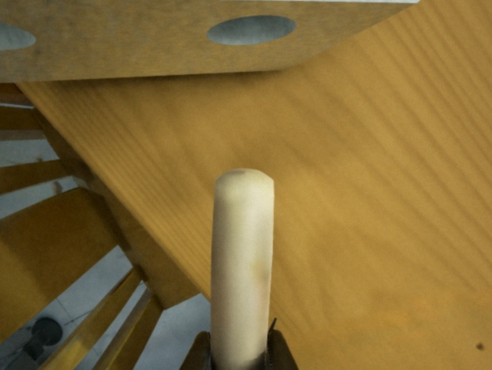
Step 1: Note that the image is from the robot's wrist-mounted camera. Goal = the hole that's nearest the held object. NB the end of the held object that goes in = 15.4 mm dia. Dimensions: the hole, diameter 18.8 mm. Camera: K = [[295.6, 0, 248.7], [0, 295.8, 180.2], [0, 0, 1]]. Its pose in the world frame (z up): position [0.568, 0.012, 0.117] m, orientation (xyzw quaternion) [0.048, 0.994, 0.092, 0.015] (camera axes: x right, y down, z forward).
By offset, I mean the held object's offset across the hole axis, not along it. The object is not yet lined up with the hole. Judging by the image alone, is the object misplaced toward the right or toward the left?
Toward the left
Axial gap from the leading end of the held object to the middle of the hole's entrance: 29.6 mm
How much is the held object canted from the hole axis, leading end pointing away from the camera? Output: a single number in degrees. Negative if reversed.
-9
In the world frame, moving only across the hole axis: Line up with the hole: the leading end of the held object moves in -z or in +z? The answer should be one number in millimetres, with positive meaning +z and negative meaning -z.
-0.1
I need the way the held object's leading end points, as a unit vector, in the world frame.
[-0.14, -0.98, 0.15]
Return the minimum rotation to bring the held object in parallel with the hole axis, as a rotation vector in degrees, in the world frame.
[9, 0, 8]
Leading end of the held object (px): (244, 172)
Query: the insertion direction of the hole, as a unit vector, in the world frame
[0.00, -1.00, 0.00]
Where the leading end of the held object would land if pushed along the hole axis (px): (231, 34)
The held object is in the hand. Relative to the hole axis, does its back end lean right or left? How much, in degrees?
Left, 8°
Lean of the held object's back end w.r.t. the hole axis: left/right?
Left
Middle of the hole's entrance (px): (251, 32)
